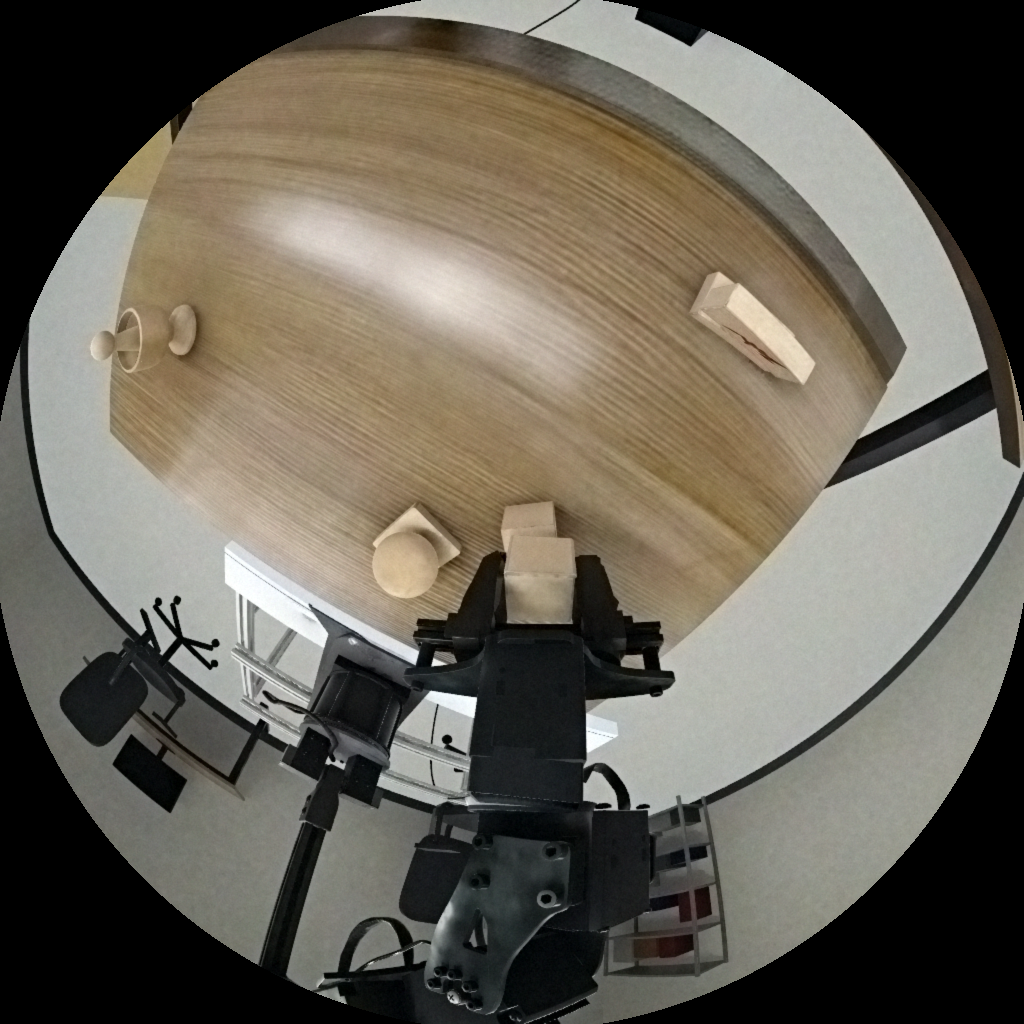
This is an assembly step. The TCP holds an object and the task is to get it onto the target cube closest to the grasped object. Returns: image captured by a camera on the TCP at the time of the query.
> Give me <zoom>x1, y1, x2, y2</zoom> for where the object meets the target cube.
<zoom>460, 470, 640, 650</zoom>
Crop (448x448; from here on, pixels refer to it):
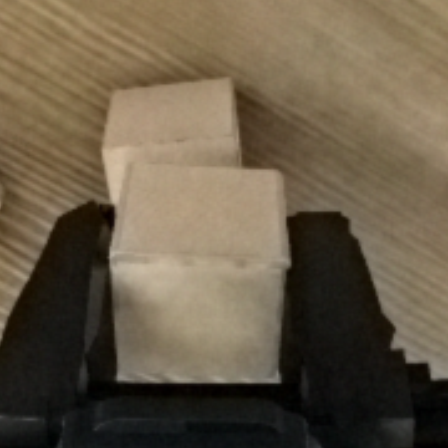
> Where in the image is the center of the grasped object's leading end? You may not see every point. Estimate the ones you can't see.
x=201, y=228
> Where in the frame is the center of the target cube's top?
x=176, y=196
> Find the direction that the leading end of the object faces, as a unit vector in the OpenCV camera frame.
[0.09, -0.48, 0.87]
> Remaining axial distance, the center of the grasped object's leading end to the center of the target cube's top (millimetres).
21 mm
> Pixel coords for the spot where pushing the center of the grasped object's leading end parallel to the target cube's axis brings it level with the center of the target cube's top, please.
x=201, y=173
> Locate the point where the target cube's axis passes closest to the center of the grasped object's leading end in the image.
x=173, y=252
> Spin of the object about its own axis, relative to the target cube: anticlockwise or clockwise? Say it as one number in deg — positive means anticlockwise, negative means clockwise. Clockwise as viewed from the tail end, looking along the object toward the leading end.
-11
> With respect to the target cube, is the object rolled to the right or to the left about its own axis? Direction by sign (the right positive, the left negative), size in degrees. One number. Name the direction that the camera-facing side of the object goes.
11
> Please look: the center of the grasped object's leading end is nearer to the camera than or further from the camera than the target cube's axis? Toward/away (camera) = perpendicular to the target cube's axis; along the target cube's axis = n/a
nearer
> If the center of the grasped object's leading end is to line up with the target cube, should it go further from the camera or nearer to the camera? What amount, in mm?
further, 6 mm
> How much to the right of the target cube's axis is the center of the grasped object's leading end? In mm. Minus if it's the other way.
6
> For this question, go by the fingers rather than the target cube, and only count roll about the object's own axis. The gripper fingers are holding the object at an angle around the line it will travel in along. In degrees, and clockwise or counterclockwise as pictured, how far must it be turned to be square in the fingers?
4 degrees, counterclockwise
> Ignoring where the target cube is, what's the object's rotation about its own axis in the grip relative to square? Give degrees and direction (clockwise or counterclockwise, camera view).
4° clockwise
